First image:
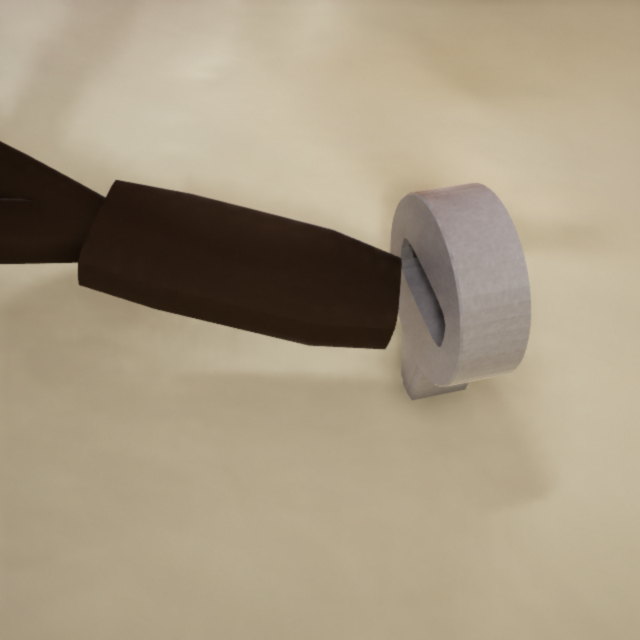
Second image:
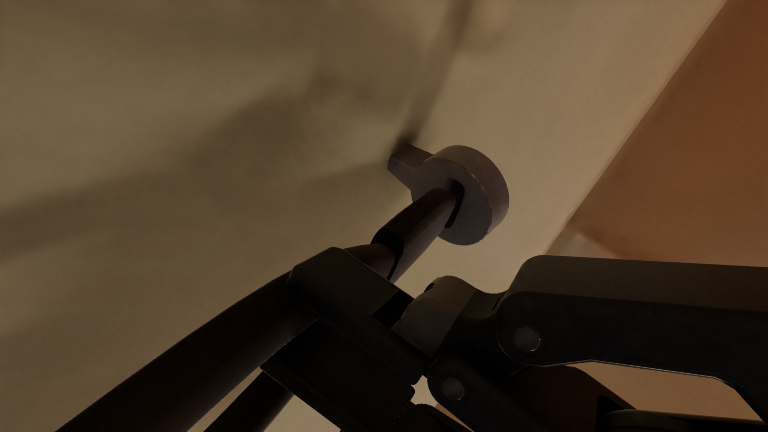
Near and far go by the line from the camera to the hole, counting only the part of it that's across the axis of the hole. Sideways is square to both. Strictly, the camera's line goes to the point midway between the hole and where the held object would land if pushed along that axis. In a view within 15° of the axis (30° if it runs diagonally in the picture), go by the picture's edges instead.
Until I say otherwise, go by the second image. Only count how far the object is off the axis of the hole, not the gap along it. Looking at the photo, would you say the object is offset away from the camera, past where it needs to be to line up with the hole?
Yes
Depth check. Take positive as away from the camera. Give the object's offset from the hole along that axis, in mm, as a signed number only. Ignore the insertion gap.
+1.9
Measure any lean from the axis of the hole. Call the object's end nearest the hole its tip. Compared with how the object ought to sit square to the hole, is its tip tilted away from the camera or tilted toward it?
Away from the camera
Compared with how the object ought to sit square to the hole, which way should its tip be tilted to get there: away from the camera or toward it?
Toward it
